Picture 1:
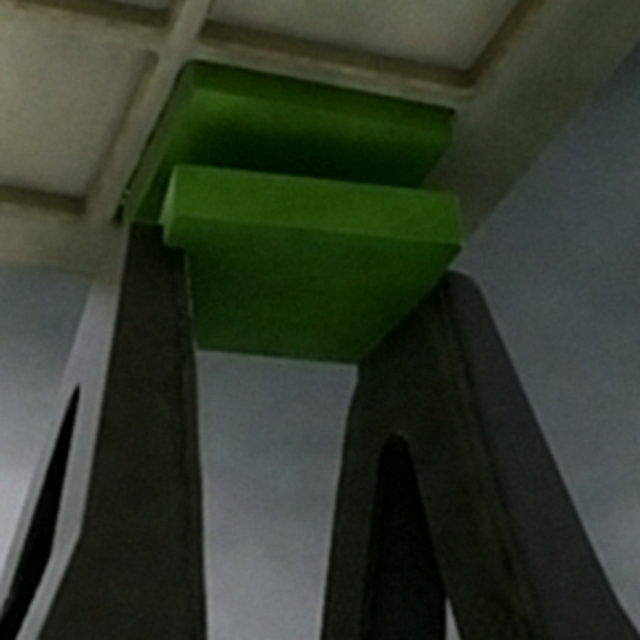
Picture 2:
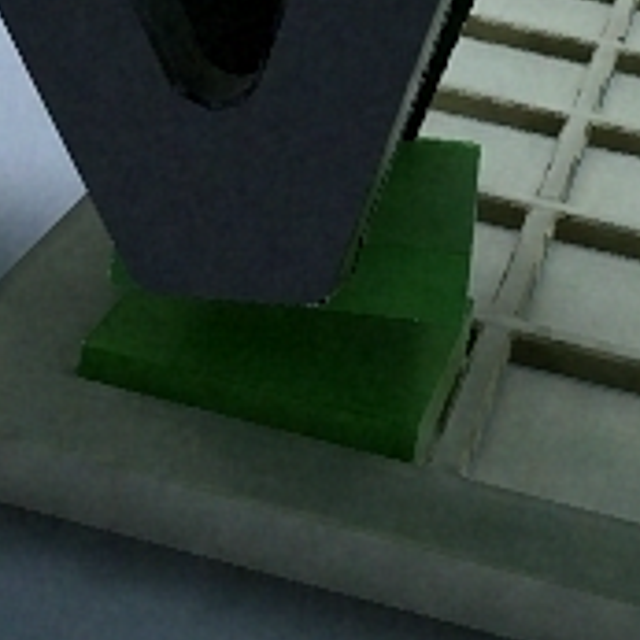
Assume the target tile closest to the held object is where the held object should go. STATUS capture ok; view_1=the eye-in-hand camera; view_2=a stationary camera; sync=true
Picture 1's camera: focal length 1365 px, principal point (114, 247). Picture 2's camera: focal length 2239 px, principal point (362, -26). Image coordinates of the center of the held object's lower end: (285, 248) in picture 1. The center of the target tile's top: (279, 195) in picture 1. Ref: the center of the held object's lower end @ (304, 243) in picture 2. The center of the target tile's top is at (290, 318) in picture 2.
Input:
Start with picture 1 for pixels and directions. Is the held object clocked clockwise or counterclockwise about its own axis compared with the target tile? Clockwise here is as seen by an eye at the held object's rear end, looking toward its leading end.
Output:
Counterclockwise
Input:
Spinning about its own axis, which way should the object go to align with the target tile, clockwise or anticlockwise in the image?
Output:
It should go clockwise.
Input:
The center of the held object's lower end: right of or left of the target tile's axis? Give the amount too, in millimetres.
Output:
0.2 mm right
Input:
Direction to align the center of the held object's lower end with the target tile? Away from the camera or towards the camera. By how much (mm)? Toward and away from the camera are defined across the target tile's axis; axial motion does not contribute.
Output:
0.0 mm
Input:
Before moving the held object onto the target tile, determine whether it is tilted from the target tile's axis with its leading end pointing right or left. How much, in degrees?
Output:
2° right
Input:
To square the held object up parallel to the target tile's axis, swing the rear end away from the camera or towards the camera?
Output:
Towards
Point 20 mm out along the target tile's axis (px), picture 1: (291, 376)
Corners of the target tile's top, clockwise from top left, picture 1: (194, 87), (459, 138), (349, 283), (119, 245)
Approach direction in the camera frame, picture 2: [-0.16, 0.95, 0.27]
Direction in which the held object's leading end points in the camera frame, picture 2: [-0.09, 0.97, 0.24]
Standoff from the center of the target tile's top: 6.4 mm
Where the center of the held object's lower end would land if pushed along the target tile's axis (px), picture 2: (291, 320)
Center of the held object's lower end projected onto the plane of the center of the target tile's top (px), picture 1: (282, 194)
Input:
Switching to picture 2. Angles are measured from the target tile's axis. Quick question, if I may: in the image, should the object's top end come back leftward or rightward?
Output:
It should come back 4° rightward.
